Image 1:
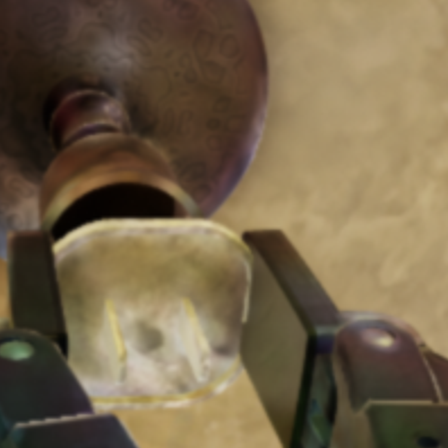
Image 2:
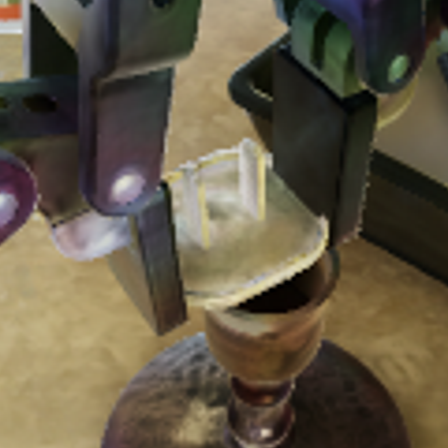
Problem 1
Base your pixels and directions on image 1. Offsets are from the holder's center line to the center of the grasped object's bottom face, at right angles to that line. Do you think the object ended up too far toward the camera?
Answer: No
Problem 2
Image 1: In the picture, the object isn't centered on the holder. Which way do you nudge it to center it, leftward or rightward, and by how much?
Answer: Leftward, 1 mm
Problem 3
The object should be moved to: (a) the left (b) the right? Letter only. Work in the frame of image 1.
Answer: a
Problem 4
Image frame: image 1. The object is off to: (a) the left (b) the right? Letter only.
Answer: b
